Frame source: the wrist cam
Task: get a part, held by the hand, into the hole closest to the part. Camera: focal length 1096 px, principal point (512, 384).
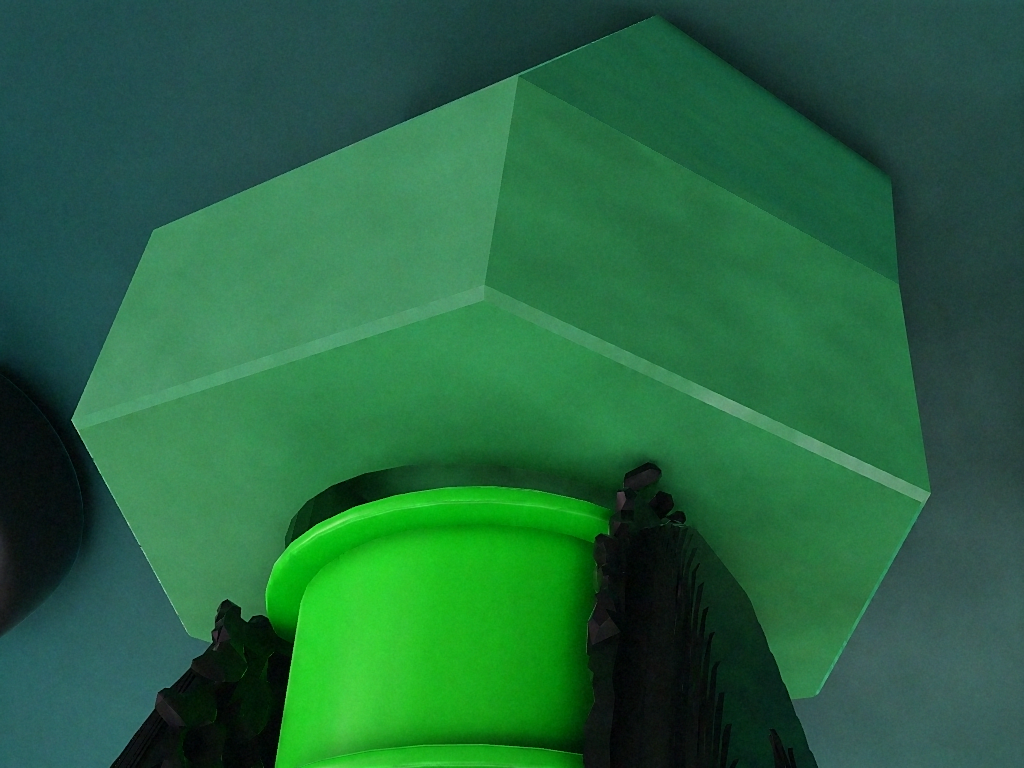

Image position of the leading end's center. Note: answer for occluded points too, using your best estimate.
(487, 595)

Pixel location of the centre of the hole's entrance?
(493, 580)

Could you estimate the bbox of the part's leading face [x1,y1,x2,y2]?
[272, 470, 702, 688]

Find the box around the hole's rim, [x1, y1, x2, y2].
[285, 462, 706, 668]

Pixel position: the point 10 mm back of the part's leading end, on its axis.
(483, 715)

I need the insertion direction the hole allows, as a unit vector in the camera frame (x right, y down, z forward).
[0.10, -0.79, 0.61]

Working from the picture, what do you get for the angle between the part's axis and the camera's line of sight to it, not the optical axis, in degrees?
60°

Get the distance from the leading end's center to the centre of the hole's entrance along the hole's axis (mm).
3.8 mm

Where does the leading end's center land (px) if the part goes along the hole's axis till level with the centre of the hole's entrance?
(493, 554)

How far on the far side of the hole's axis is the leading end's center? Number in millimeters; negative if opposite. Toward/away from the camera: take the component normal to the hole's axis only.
-4.6

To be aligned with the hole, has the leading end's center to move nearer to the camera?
no

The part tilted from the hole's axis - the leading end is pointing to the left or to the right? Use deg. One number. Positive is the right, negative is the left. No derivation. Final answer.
-5

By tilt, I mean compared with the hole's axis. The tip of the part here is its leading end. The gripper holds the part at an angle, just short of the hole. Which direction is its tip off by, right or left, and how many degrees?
Left, 5 degrees

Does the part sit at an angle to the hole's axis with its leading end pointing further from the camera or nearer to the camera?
further

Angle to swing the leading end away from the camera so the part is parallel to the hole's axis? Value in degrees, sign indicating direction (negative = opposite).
-3
